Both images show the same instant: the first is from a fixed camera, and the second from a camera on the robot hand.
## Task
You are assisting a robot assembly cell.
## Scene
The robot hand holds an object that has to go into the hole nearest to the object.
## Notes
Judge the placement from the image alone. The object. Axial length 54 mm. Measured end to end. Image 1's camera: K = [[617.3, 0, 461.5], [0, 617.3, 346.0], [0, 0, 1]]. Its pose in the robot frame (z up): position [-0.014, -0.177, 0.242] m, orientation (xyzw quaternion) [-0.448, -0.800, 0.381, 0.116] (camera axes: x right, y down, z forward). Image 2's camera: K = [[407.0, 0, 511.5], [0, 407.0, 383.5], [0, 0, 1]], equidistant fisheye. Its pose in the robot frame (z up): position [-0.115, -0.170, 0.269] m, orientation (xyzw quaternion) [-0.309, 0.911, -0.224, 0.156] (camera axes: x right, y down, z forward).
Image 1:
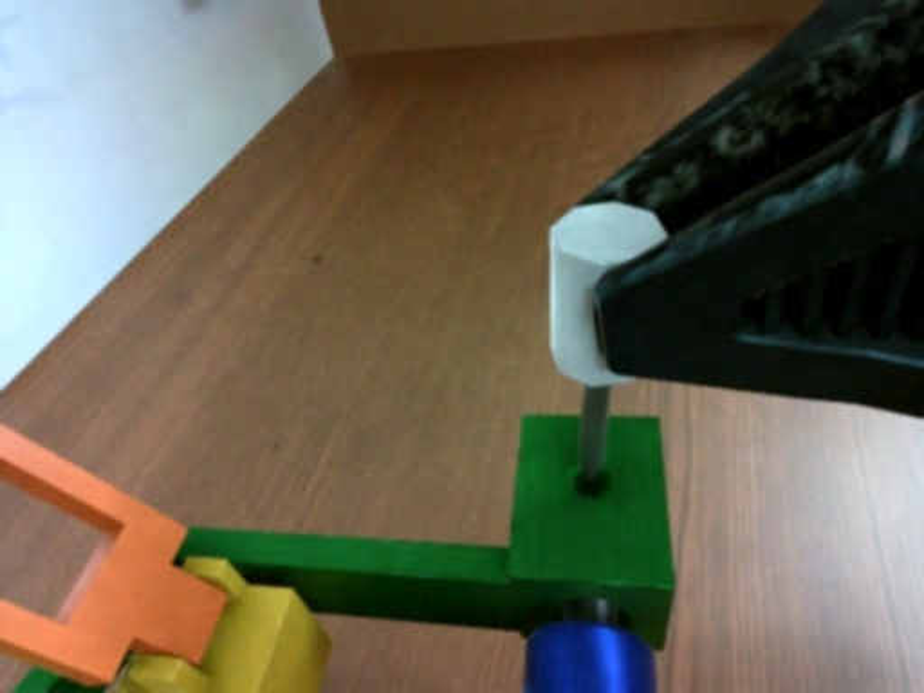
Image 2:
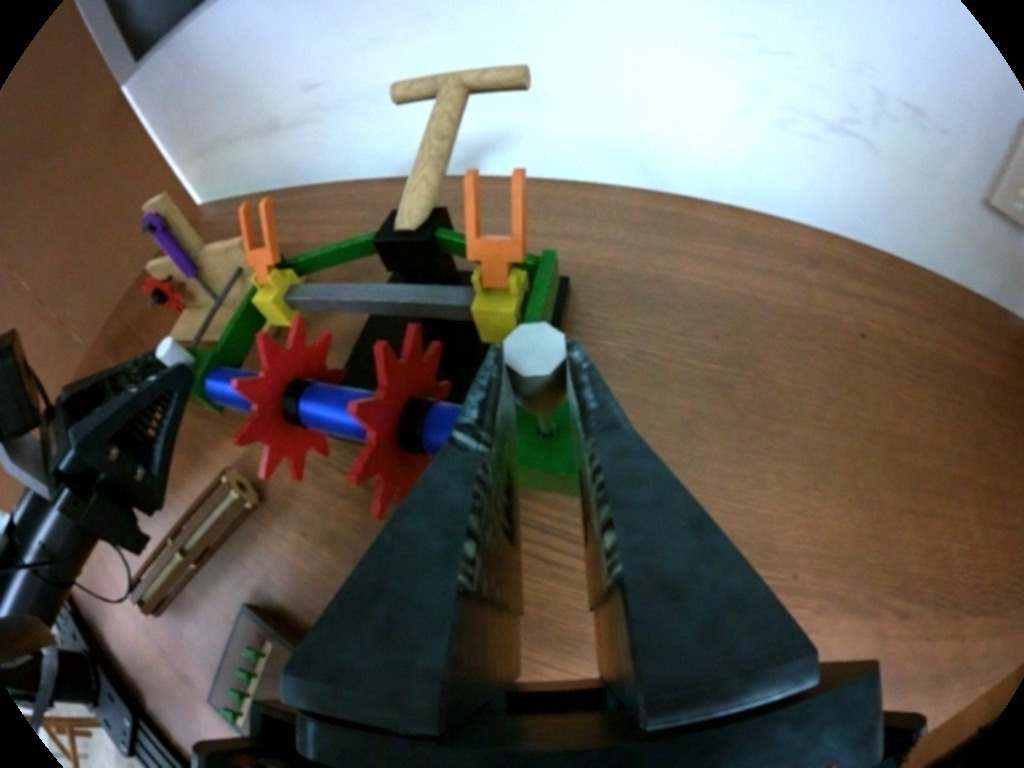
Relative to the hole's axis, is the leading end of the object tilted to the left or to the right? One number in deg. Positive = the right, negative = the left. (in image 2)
0
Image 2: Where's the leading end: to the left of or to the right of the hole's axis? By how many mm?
0.0 mm
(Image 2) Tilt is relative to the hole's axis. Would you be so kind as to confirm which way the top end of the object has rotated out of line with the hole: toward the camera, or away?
Toward
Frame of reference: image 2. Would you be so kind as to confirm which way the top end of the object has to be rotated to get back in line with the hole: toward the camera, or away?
Away
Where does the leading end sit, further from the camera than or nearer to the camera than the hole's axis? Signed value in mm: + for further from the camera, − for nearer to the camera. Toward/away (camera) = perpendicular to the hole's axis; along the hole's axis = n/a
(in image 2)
-0.3
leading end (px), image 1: [590, 475]
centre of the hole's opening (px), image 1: [588, 479]
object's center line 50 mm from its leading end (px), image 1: [606, 256]
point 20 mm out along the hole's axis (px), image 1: [587, 412]
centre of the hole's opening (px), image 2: [547, 432]
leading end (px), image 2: [547, 431]
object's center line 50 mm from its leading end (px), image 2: [535, 357]
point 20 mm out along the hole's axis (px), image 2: [543, 406]
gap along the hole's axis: 1.2 mm
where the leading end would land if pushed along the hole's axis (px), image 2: [547, 433]
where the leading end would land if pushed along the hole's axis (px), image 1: [590, 479]
